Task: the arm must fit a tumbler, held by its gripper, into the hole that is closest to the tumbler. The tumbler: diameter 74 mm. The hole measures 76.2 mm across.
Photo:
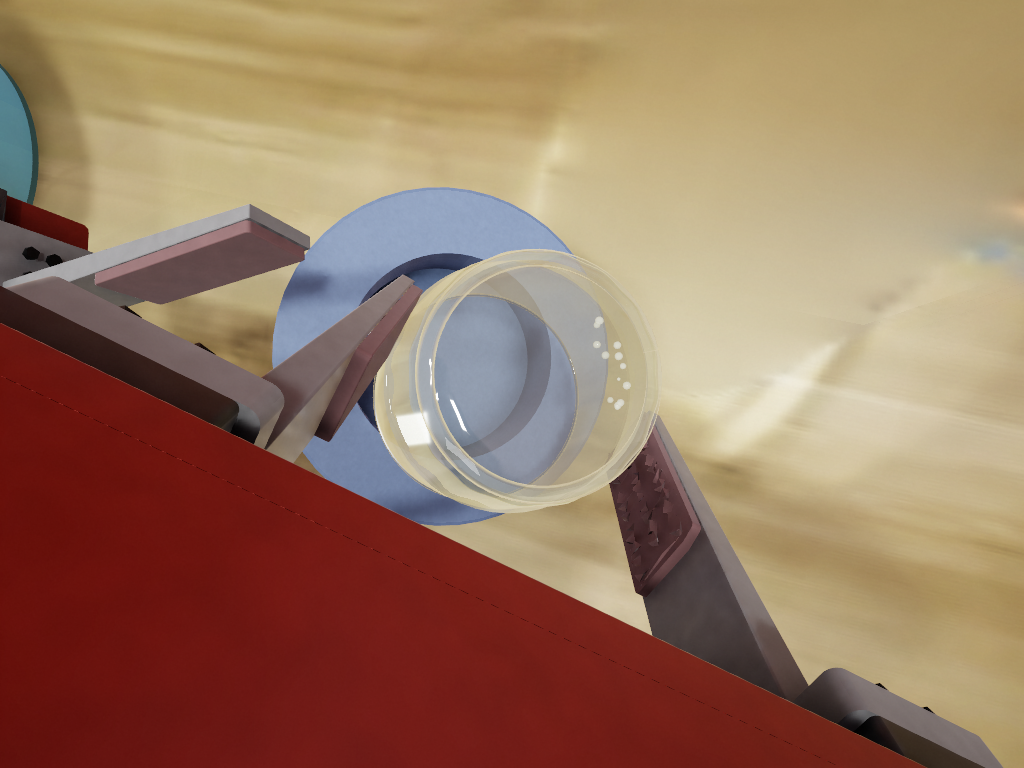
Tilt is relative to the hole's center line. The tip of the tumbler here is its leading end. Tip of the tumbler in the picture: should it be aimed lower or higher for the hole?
higher

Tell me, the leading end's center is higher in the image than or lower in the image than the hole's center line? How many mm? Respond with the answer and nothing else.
lower, 14.1 mm

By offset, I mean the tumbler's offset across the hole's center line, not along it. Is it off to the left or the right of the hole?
right

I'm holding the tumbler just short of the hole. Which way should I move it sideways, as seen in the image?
Left.
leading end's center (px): (479, 395)
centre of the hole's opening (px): (453, 357)
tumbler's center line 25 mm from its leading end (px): (493, 391)
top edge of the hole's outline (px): (453, 253)
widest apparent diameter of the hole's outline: 208 px
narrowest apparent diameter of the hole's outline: 203 px
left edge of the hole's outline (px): (345, 356)
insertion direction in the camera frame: [-0.26, -0.01, 0.96]
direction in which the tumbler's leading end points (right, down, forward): [-0.23, 0.08, 0.97]
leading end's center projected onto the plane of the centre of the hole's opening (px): (473, 395)
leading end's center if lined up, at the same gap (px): (457, 356)
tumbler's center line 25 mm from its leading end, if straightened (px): (496, 398)
